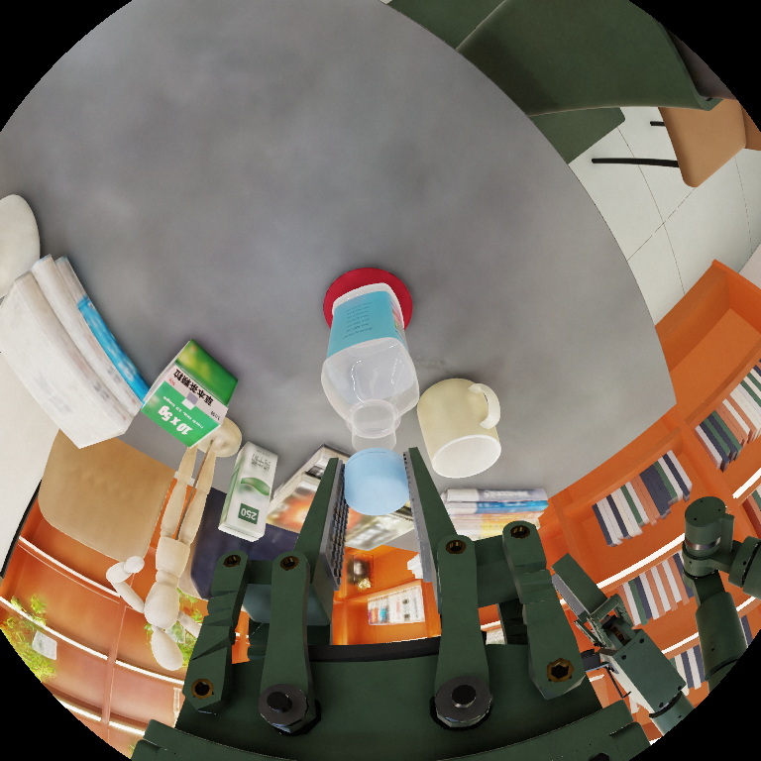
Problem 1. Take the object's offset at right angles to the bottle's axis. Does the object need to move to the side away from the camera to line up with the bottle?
Yes
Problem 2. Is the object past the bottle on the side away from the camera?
No
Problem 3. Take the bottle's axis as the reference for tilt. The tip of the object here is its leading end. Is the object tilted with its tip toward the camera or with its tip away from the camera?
It's tilted 9° with its tip away from the camera.
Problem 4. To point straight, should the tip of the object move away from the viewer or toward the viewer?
toward
